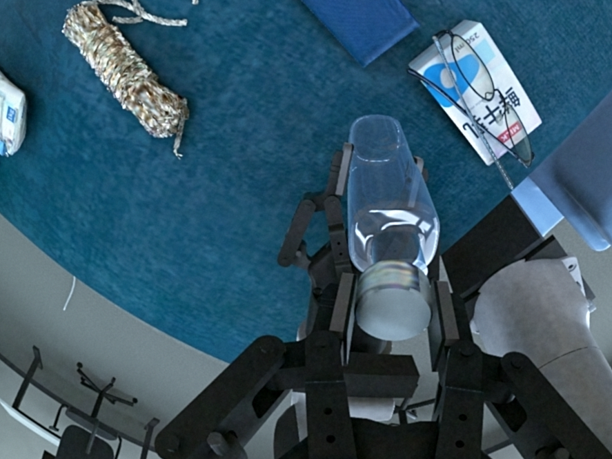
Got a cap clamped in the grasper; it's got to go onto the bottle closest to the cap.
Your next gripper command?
Swing the cap's back end 6° to the right and 7° away from the viewer, pivoting on its leading end. Shift the cap 4.2 mm to the right. Then slide it straight on.
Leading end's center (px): (393, 288)
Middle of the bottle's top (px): (401, 279)
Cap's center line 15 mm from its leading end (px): (393, 311)
